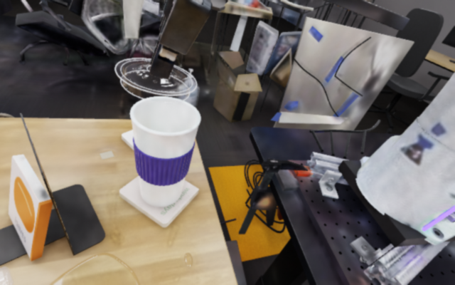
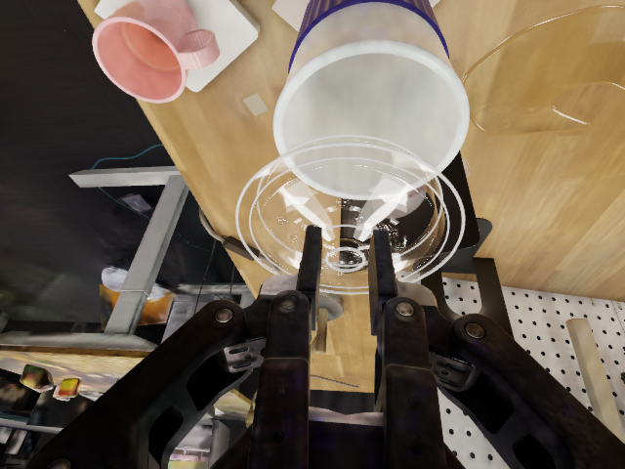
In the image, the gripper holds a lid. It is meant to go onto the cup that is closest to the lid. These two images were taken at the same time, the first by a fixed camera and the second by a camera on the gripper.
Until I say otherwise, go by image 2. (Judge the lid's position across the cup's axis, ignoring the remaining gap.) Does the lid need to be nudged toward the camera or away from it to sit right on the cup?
Toward it
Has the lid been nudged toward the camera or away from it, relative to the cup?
Away from it
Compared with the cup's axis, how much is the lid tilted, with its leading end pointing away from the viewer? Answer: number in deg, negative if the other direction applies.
5
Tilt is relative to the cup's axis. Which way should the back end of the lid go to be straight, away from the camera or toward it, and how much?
Away from the camera, 5 degrees.
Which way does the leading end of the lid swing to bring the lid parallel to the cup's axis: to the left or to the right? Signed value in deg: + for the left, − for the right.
0
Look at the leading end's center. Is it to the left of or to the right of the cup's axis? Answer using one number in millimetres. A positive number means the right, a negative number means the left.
-9.3
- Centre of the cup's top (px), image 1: (166, 113)
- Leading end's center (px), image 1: (156, 86)
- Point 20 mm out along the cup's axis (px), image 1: (167, 99)
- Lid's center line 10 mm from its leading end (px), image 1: (158, 78)
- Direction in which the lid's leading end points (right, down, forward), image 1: [-0.30, 0.77, 0.57]
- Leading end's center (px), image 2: (347, 211)
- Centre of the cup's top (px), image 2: (367, 139)
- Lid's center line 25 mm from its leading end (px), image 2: (345, 256)
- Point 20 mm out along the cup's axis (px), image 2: (368, 169)
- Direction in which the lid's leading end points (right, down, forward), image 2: [0.09, -0.76, 0.64]
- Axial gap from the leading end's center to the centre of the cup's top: 33.1 mm
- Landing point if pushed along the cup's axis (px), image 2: (348, 160)
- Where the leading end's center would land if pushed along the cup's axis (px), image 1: (156, 108)
